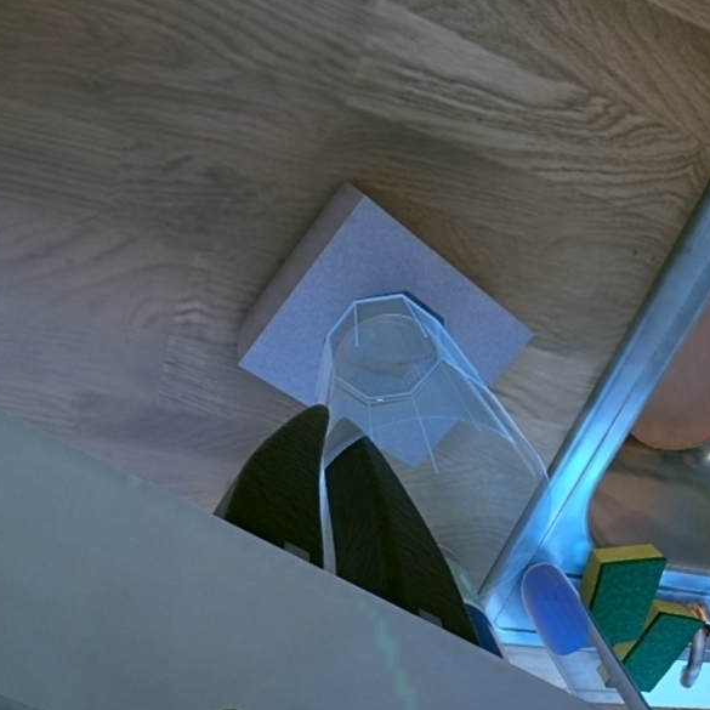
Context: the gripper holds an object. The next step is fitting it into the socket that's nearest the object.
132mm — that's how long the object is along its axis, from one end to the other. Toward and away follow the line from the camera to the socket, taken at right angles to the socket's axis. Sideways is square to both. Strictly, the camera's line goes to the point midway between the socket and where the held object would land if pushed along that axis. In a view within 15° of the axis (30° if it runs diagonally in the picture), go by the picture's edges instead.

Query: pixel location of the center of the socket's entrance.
[386, 351]

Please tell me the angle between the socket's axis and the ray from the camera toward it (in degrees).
28 degrees

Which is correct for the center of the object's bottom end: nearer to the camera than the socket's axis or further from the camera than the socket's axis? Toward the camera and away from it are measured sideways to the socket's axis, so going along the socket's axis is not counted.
nearer

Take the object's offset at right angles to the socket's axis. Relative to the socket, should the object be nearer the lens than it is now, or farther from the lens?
Farther

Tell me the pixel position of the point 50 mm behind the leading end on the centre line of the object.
[395, 394]

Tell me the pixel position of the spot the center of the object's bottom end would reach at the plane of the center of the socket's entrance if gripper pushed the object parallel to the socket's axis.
[382, 345]

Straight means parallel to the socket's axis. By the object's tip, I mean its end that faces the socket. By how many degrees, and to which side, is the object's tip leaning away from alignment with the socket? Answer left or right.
7 degrees, right

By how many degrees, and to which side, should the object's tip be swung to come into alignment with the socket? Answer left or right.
7 degrees, left

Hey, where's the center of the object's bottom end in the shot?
[384, 348]

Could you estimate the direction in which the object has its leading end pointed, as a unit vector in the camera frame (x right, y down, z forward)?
[-0.05, -0.43, 0.90]

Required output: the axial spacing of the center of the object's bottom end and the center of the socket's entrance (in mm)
4.1 mm
